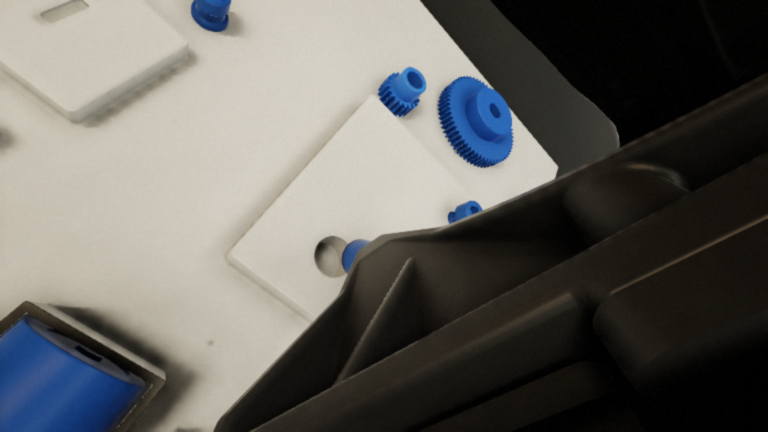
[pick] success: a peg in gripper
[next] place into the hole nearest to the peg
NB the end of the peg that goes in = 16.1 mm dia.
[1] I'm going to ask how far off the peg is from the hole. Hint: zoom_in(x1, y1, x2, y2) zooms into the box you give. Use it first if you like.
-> zoom_in(290, 190, 410, 310)
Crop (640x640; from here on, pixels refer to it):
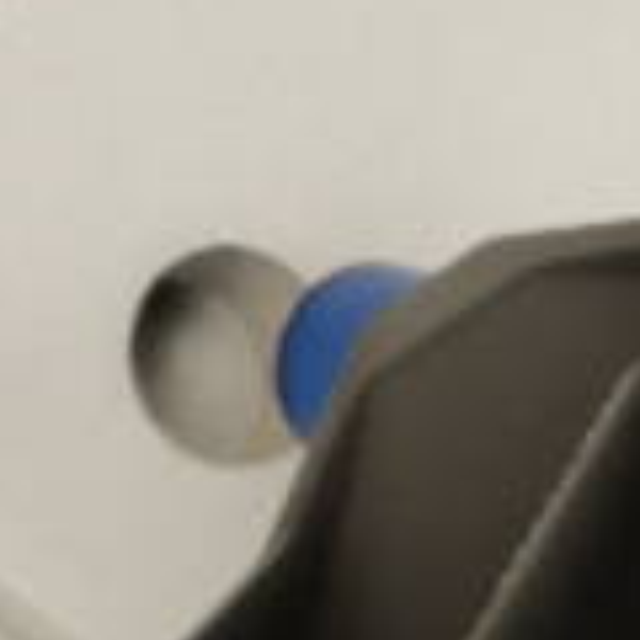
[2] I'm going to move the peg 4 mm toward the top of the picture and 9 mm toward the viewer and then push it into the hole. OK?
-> No. Tilt the peg's tail end 14° toward the top of the picture and 9° away from the viewer, pivoting on its leading end. Then make that move, and slide it straight in.
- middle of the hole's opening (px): (236, 354)
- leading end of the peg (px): (369, 364)
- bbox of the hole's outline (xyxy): [131, 246, 334, 465]
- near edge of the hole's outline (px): (136, 387)
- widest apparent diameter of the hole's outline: 221 px
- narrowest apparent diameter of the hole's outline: 201 px
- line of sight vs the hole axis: 26°
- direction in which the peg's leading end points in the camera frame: [-0.47, -0.02, 0.88]
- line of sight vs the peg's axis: 25°
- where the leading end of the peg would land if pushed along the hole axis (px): (350, 370)
